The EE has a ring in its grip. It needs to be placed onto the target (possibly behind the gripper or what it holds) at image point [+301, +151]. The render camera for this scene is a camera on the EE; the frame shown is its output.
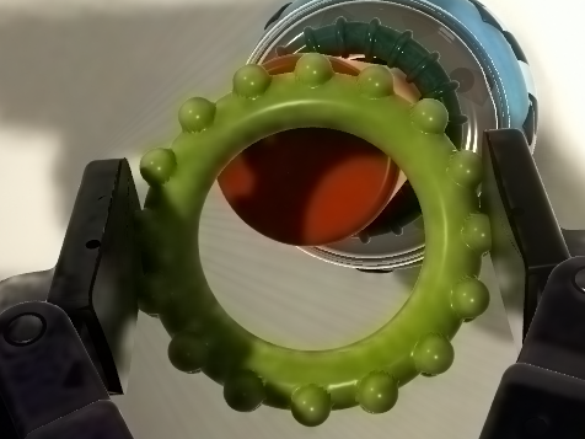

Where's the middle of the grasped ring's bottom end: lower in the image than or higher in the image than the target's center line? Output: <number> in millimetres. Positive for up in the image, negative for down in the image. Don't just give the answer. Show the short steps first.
Leading end at x=313, y=241, target at x=301, y=151
Gap along the axis ≈ 13.2 mm
Pushed straight on, it lands at x=325, y=230
Its miss has a component of 78.2 px down in the image
Scale that way ≈ 4.86 px/mm
Offset = 78.2 / 4.86 = 16.1 mm
Final answer: -16.1
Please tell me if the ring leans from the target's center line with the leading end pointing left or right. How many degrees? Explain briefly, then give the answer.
Leading end at x=313, y=241
10 mm back along its center line: x=311, y=233
If it were straight, that would be at x=301, y=250
The difference has a component of 9.1 px right
At about 5.41 px/mm, that's 9.1 / 5.41 = 1.7 mm
Its back end leans asin(1.7 / 10) = 10° that way, so its leading end points left
Final answer: 10 deg left
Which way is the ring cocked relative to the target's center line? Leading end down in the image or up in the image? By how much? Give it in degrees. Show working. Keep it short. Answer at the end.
Leading end at x=313, y=241
10 mm back along its center line: x=311, y=233
If it were straight, that would be at x=301, y=250
The difference has a component of 17.2 px up in the image
At about 5.47 px/mm, that's 17.2 / 5.47 = 3.1 mm
Its back end leans asin(3.1 / 10) = 18° that way, so its leading end points down in the image
Final answer: 18 deg down
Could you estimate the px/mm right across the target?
4.8
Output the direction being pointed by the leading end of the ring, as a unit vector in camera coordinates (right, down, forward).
[0.01, 0.24, 0.97]
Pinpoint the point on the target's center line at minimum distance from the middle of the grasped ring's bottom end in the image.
x=287, y=157
